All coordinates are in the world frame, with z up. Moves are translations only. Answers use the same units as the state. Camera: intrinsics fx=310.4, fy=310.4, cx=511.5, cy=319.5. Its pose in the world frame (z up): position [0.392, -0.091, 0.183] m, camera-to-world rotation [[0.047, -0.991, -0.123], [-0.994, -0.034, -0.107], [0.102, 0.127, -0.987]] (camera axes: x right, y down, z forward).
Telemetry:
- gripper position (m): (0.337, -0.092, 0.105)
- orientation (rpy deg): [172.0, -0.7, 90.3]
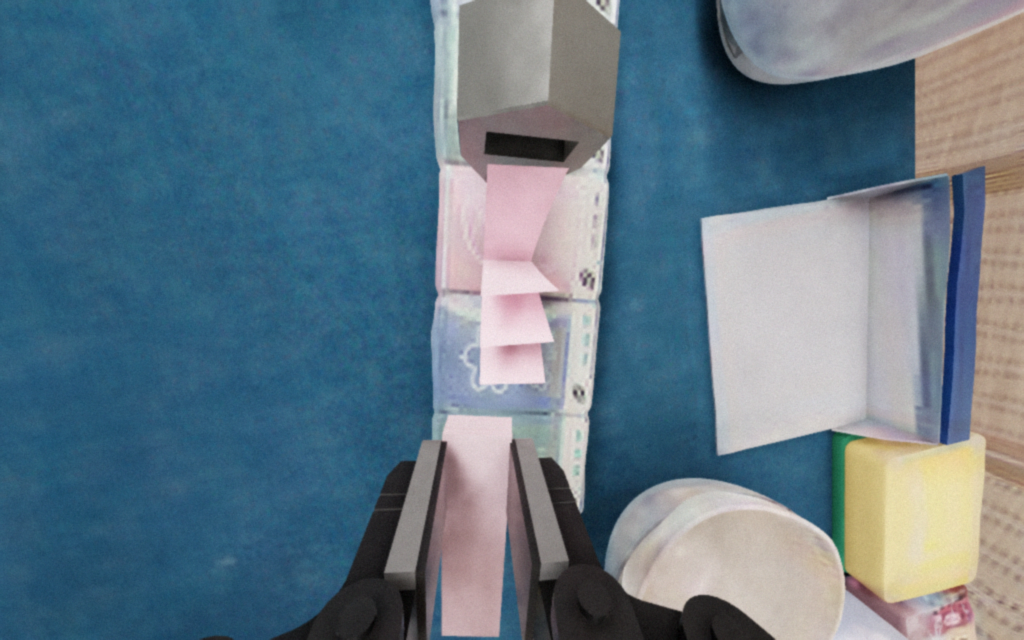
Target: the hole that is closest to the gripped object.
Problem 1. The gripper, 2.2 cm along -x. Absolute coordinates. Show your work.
Now at (0.337, -0.092, 0.105)
Move by (-0.022, 0.000, 0.000)
x: 0.337 - 0.022 = 0.315
y: -0.092 + 0.000 = -0.092
z: 0.105 + 0.000 = 0.105
=> (0.315, -0.092, 0.105)
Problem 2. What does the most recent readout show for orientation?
[172.0, -0.7, 90.3]
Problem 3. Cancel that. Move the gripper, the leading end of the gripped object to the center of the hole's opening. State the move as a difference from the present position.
(0.074, -0.010, 0.002)
